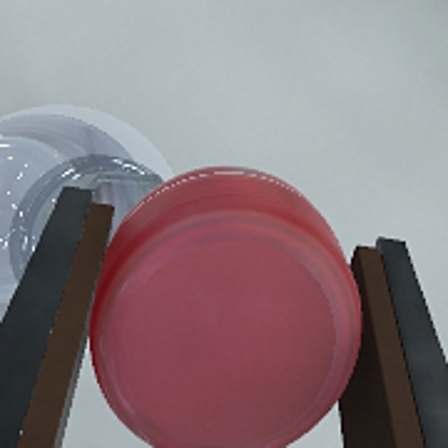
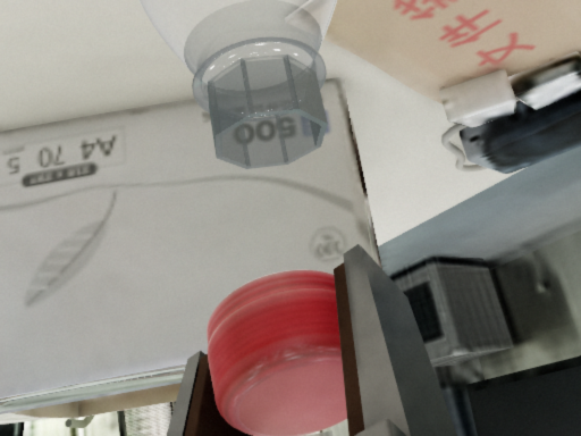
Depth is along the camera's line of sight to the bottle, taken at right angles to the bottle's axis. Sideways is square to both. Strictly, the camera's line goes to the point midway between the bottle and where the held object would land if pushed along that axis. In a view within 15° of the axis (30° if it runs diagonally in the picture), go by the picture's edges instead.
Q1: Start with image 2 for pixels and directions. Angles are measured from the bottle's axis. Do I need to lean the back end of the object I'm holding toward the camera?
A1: No.
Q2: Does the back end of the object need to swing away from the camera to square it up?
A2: Yes
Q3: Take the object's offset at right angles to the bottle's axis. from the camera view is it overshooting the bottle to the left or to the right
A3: to the left
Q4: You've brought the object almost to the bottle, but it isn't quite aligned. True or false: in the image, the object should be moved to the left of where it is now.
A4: False
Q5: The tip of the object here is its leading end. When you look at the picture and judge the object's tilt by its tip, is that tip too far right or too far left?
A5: The tip is too far left.
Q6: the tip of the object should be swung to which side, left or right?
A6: right
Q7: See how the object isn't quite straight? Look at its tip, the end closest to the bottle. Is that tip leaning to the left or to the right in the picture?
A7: Left
